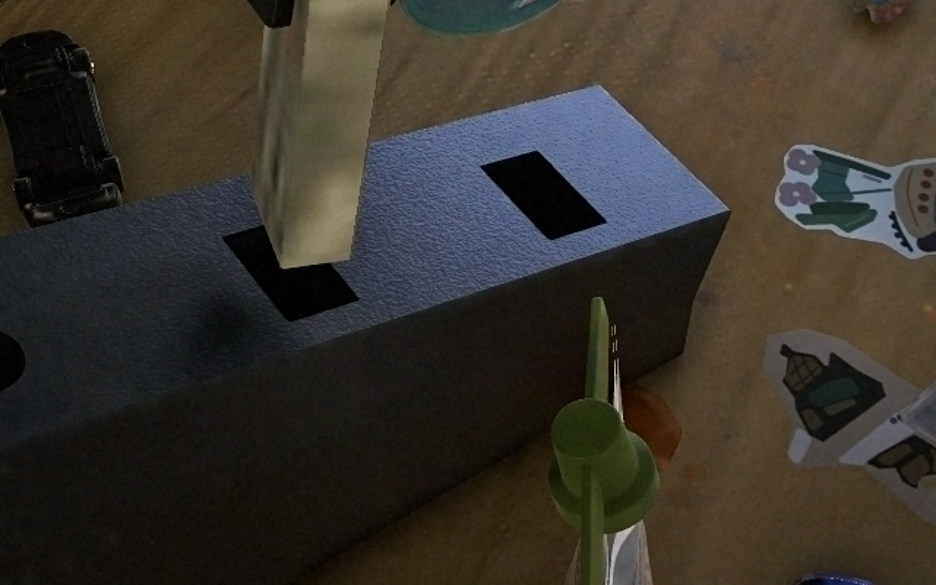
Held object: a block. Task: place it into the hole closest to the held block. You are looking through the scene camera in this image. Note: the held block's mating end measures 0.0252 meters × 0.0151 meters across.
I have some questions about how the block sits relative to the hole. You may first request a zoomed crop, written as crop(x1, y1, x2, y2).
crop(40, 0, 600, 560)
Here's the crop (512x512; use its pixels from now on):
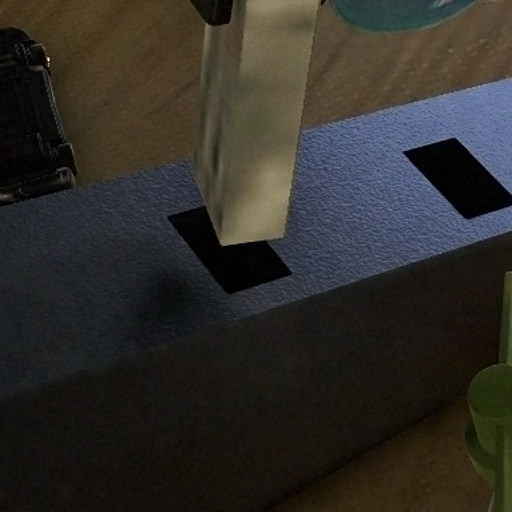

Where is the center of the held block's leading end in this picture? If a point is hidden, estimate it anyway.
(238, 204)

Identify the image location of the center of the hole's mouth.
(229, 245)

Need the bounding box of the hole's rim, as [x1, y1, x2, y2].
[165, 198, 293, 295]

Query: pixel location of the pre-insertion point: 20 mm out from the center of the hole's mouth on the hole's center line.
(243, 179)

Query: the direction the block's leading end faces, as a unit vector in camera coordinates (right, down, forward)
[-0.15, 0.70, 0.70]

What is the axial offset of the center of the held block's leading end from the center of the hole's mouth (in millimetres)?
12.6 mm

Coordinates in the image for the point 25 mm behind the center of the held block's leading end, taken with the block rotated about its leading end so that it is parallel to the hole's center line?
(256, 117)

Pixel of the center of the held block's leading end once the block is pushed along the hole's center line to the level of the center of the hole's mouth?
(229, 245)

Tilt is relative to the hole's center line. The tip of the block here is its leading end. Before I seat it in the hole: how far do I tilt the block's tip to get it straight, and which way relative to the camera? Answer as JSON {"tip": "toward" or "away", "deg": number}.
{"tip": "toward", "deg": 2.7}

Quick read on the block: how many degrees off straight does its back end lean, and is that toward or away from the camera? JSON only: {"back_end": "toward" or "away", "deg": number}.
{"back_end": "toward", "deg": 2.7}

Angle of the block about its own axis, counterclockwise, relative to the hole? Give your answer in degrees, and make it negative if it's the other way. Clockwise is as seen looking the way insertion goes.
-15.3

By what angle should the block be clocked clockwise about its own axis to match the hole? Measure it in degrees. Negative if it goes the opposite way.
-15.3

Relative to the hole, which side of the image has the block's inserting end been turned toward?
Right

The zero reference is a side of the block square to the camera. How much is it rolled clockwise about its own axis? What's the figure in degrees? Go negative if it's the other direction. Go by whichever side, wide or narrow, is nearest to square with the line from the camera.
-20.1
